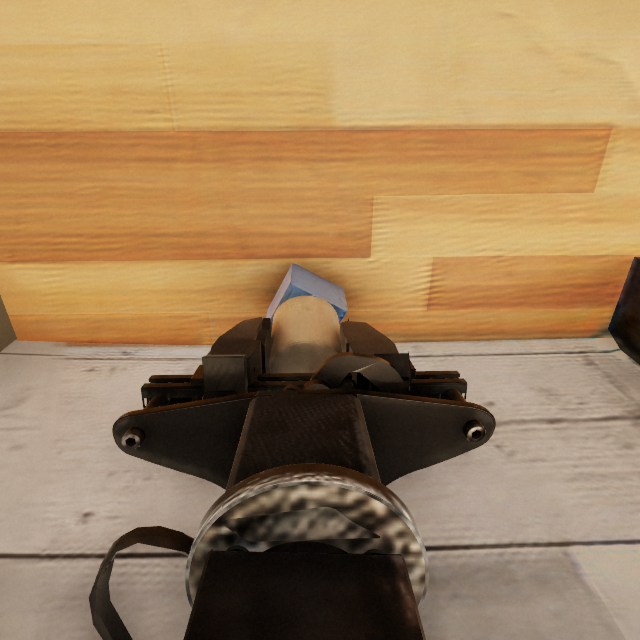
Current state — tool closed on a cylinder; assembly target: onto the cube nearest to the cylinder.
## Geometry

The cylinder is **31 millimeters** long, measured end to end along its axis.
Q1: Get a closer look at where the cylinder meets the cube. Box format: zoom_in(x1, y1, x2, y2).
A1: zoom_in(210, 230, 410, 430)
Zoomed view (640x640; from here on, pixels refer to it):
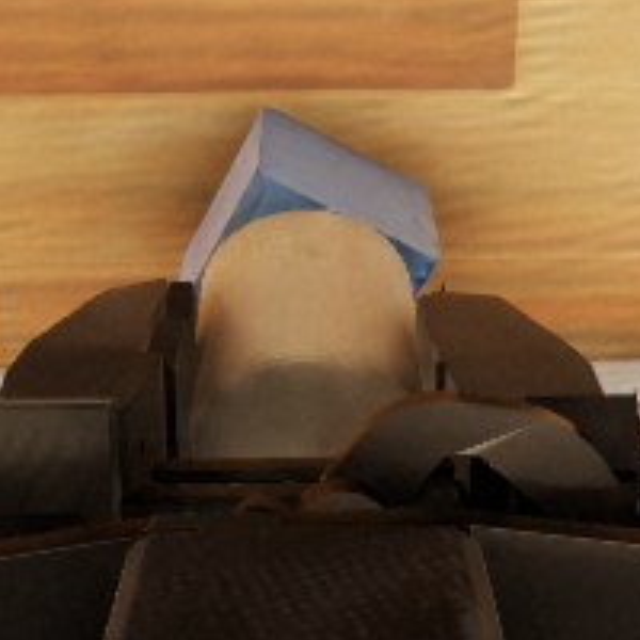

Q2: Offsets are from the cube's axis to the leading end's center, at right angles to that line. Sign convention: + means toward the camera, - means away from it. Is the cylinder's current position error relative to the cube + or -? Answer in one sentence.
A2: The error is +.

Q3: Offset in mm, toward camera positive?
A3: 4.8 mm

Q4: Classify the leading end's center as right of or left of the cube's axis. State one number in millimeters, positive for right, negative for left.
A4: 0.2

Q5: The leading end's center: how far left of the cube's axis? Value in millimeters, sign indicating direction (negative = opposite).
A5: -0.2

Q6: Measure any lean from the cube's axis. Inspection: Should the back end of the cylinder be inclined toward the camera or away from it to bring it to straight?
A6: The back end should be inclined 10.9° toward the camera.

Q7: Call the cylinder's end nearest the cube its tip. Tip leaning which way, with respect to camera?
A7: Toward the camera.

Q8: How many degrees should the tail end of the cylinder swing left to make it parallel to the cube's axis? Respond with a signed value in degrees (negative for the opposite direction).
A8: 0.7

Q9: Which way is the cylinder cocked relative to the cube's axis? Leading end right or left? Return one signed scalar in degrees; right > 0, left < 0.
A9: -0.7

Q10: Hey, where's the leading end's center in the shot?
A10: (306, 291)

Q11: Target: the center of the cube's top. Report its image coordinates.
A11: (305, 298)

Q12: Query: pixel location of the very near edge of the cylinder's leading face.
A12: (307, 205)

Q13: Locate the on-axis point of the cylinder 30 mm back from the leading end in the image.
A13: (308, 444)

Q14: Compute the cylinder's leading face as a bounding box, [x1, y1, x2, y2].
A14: [201, 205, 410, 369]

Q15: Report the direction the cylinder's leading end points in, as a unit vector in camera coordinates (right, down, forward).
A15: [-0.03, -0.61, 0.79]

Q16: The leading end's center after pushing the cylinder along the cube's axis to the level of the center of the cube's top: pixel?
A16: (306, 268)
